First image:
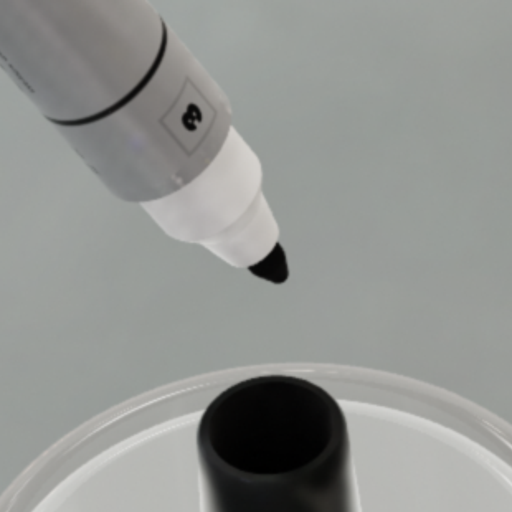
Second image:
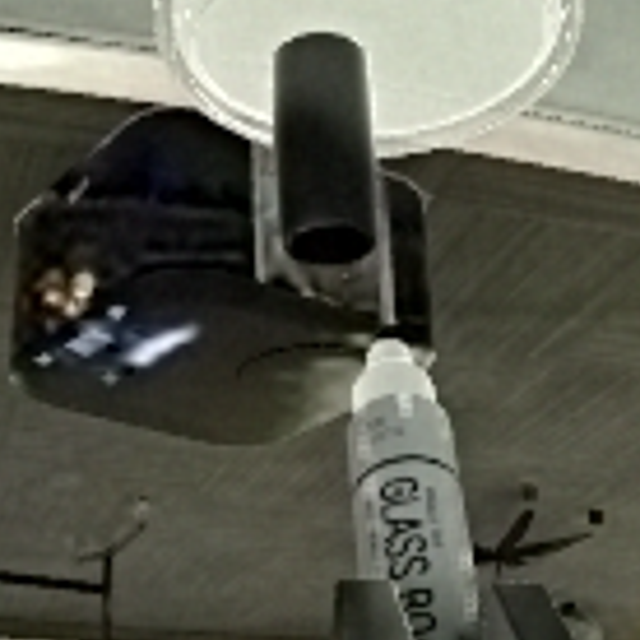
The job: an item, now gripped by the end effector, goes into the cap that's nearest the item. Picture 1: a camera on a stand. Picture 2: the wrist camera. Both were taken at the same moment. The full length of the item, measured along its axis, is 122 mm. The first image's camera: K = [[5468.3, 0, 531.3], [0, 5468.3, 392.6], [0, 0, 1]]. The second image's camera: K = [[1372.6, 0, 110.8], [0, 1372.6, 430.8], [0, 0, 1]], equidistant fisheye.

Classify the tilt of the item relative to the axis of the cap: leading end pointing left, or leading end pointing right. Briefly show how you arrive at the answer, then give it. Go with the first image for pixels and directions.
Leading end at (282, 278)
30 mm back along its center line: (137, 107)
If it were straight, that would be at (260, 75)
The difference has a component of 126.6 px left
At about 9.79 px/mm, that's 126.6 / 9.79 = 12.9 mm
Its back end leans asin(12.9 / 30) = 25° that way, so its leading end points right
Final answer: Right
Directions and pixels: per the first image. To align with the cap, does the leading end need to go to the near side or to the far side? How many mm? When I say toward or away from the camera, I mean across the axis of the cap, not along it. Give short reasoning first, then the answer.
The first image: leading end at (282, 278), cap at (271, 427)
The second image: leading end at (384, 328), cap at (329, 245)
Let g be the gap along the axis, d the offset away from the first image's camera, and s the offset to the right in the first image
s ≈ 3.0 mm
In the first image it looks 15.6 mm out along the axis: 0.68 g + 0.74 d = 15.6
In the second image it looks 8.2 mm across the axis (right is positive): 1.0 d - 0.05 s = 8.2
Solving: g = 13.9 mm, d = 8.4 mm
Final answer: Near side, 8.4 mm
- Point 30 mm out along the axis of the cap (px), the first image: (248, 231)
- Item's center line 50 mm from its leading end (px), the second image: (415, 563)
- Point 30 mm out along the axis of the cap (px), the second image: (337, 415)
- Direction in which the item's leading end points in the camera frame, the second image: [0.06, -0.69, 0.72]
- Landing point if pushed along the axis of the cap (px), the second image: (379, 252)
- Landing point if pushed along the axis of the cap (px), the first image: (292, 368)
